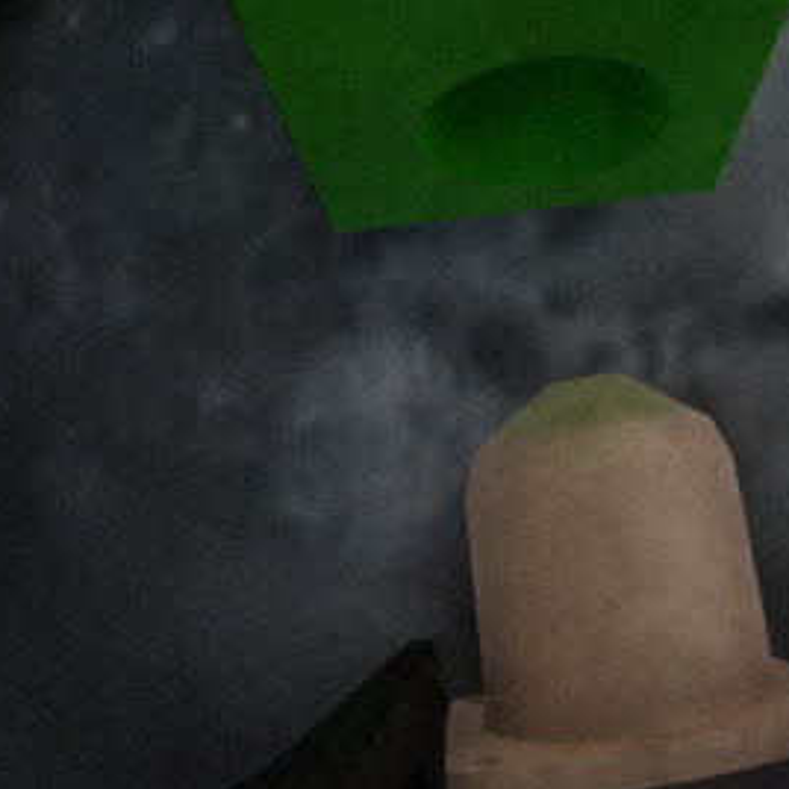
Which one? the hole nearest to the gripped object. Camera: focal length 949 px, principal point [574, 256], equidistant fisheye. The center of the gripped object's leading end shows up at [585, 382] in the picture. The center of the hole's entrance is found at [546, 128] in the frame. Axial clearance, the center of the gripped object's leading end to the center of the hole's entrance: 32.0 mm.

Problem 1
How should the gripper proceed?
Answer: Tilt the gripped object's back end 4.7 degrees toward the camera, pivoting on its leading end. Move the gripped object 3 mm toward the camera. Then guide it straight in.
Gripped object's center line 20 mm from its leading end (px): [610, 554]
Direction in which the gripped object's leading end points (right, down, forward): [-0.14, -0.95, 0.27]
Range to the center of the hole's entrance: 11.9 cm
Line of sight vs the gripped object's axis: 81.7 degrees
